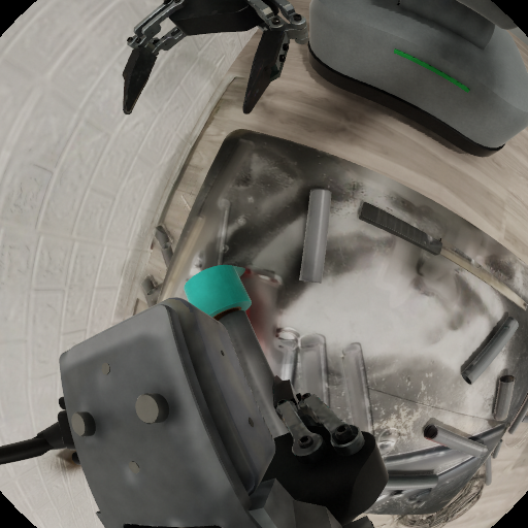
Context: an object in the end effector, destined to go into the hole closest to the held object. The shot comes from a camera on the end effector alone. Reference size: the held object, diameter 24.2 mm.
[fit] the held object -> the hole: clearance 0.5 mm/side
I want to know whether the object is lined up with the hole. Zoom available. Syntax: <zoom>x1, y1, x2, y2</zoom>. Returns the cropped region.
<zoom>190, 280, 320, 410</zoom>
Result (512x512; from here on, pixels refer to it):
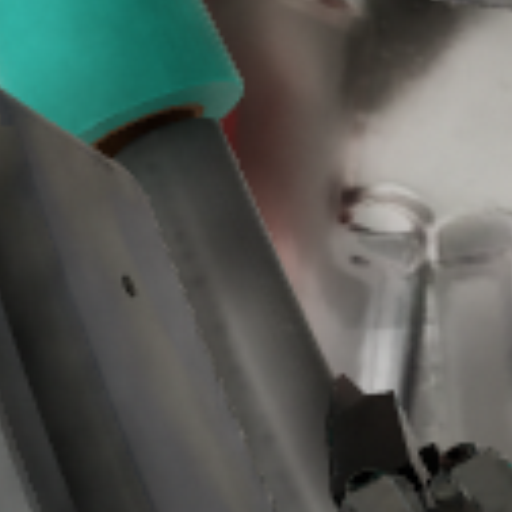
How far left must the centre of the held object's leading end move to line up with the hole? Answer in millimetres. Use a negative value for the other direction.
4.3
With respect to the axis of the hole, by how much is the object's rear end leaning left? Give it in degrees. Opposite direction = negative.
3
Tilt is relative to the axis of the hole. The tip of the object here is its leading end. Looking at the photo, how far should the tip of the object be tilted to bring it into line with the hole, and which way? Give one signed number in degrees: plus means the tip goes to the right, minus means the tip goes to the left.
-3°
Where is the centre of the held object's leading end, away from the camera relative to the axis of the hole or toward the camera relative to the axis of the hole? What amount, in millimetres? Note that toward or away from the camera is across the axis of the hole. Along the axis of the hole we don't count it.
Hard to tell from this view: somewhere between 8.0 mm toward and 7.0 mm away. A closer look or another angle would help.
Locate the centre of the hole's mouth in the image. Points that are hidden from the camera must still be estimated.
(140, 137)
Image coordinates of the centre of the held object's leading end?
(167, 145)
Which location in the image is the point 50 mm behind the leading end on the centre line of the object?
(261, 367)
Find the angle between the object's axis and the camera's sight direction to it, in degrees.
71°
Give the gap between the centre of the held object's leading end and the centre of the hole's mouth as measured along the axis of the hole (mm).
4.1 mm
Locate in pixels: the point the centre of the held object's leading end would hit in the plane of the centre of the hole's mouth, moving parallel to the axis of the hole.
(159, 128)
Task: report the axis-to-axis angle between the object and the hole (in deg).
7°
